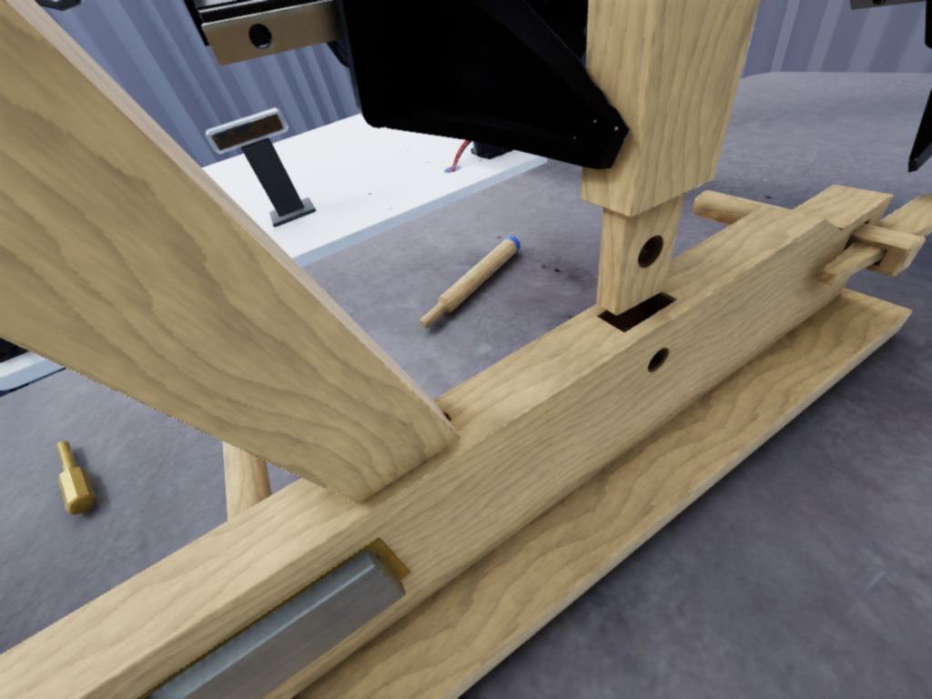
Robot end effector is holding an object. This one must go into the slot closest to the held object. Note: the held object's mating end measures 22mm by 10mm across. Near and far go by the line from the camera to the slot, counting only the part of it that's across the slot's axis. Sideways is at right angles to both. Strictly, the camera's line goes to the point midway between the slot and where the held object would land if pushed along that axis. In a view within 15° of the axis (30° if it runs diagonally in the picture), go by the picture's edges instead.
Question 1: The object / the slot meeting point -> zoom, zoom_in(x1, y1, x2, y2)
zoom_in(380, 0, 820, 440)
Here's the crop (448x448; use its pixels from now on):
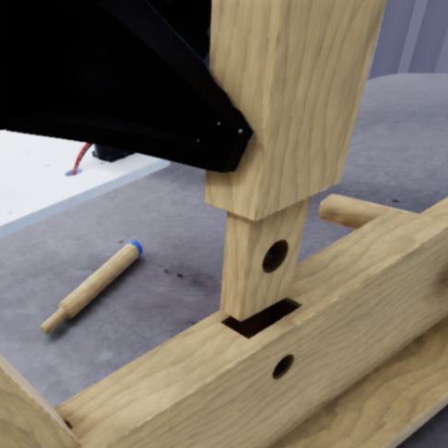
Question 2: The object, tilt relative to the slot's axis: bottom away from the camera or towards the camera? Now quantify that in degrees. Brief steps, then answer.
If it were straight, the object would be seen about 53° from end-on
It's seen about 55° from end-on
Its top leans 55 - 53 = 2° away from the camera, so its bottom points towards the camera
Final answer: 2° towards
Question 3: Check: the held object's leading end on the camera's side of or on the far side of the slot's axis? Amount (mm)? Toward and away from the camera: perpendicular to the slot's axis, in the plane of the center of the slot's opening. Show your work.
Bottom at (254, 303), slot at (261, 313)
Gap along the axis ≈ 2.3 mm
Pushed straight in, it lands at (253, 309)
Its miss has a component of 3.7 px away from the camera
Scale that way ≈ 1.86 px/mm
Offset = 3.7 / 1.86 = 2.0 mm
Final answer: 2.0 mm to the far side
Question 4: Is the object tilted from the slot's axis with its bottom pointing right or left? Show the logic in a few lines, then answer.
Bottom at (254, 303)
50 mm back along its center line: (278, 136)
If it were straight, that would be at (269, 138)
The difference has a component of 9.2 px right
At about 4.53 px/mm, that's 9.2 / 4.53 = 2.0 mm
Its top leans asin(2.0 / 50) = 2° that way, so its bottom points left
Final answer: left
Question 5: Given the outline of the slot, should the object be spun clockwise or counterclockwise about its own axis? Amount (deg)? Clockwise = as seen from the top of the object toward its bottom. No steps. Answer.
1° counterclockwise
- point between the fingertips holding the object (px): (292, 142)
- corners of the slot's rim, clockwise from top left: (221, 321), (272, 291), (301, 304), (248, 337)
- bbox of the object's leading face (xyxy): [217, 284, 291, 324]
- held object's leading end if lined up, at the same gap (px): (262, 307)
